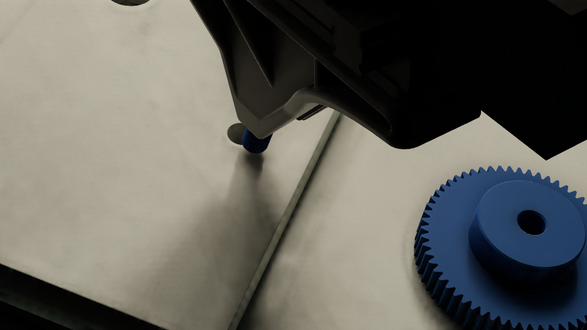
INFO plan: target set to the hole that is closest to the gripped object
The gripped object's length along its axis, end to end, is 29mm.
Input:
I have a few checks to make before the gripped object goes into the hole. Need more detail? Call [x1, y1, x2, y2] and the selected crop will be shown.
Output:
[200, 100, 300, 200]
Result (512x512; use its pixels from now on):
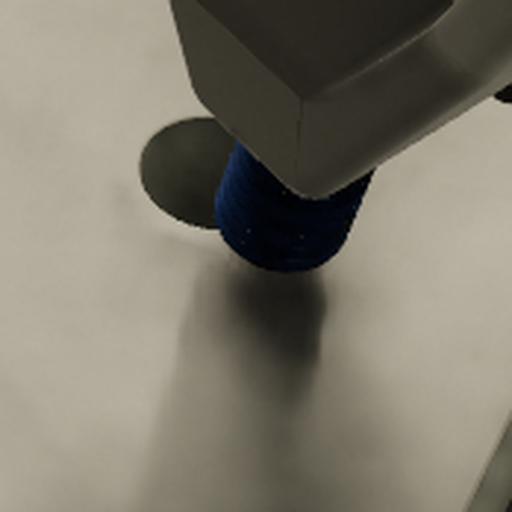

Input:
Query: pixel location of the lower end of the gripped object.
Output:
[280, 218]

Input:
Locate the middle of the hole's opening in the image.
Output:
[214, 172]

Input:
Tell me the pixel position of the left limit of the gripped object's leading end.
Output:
[213, 202]

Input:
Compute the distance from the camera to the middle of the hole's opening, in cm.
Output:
36.9 cm

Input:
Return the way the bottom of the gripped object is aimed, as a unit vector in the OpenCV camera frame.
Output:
[-0.25, 0.53, 0.81]

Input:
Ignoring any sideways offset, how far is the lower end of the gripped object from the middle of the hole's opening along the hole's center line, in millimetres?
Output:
3.2 mm

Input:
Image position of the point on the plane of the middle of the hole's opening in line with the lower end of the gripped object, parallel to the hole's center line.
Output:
[274, 253]

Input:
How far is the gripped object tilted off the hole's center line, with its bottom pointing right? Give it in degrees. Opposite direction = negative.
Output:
-7

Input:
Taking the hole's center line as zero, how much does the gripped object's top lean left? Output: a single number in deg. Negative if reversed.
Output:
-7

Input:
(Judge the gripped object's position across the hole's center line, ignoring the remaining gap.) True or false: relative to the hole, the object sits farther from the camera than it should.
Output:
False

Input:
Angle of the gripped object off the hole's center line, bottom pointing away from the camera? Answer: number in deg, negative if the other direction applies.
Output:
7
